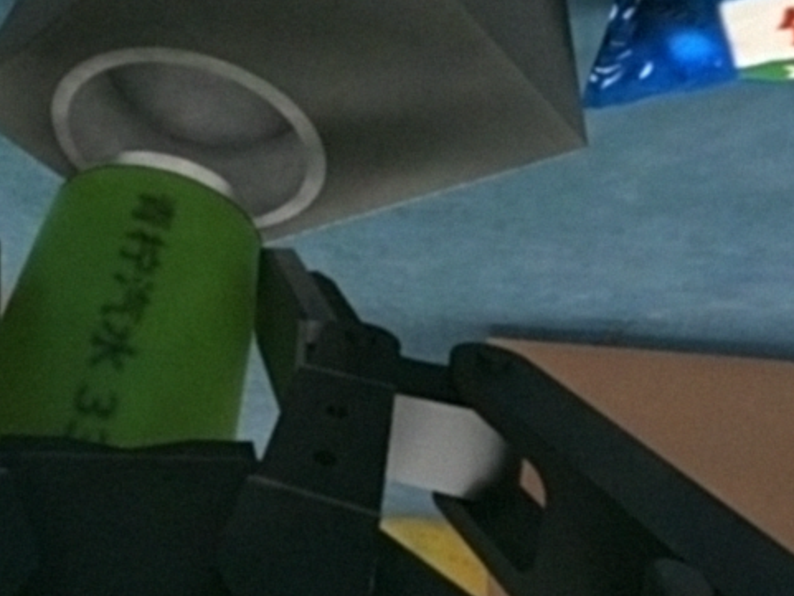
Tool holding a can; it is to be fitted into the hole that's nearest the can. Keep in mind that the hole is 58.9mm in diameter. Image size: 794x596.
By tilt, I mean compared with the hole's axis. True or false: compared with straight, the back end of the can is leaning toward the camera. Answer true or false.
true
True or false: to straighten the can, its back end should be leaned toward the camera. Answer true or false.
false
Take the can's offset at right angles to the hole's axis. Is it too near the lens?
No
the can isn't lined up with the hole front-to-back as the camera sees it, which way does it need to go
forward, toward the camera
